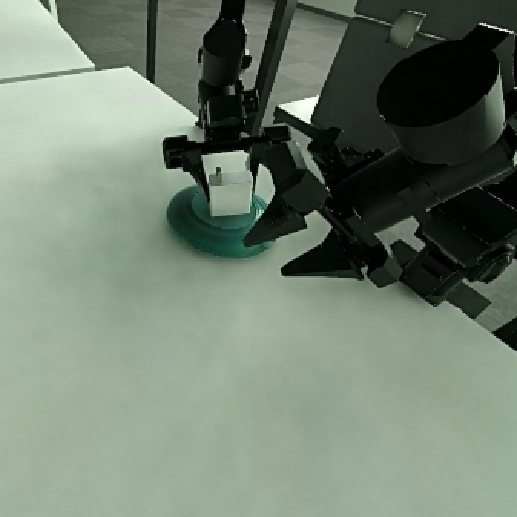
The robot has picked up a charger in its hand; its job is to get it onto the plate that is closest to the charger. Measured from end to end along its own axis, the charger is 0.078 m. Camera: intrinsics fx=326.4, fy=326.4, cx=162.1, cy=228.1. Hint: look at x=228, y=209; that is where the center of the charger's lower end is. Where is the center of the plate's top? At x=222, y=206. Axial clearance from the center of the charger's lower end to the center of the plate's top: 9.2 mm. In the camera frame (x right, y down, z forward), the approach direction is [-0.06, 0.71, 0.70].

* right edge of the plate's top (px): x=258, y=215
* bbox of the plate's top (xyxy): [187, 184, 258, 231]
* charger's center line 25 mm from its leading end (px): x=229, y=197
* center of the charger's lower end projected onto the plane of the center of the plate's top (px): x=227, y=213
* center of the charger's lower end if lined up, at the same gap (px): x=223, y=201

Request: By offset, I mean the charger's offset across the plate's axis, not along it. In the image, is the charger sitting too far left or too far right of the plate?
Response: Right

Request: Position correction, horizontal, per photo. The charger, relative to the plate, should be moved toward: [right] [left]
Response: Left

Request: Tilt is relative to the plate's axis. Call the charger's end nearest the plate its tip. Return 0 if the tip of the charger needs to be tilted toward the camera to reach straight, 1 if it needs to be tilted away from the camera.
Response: 0

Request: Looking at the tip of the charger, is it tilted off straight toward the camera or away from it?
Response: Away

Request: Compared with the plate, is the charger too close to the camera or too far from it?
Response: Too close

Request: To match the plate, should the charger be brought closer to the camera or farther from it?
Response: Farther

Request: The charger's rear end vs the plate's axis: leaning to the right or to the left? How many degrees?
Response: 9° left

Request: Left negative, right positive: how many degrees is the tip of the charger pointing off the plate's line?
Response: 9°
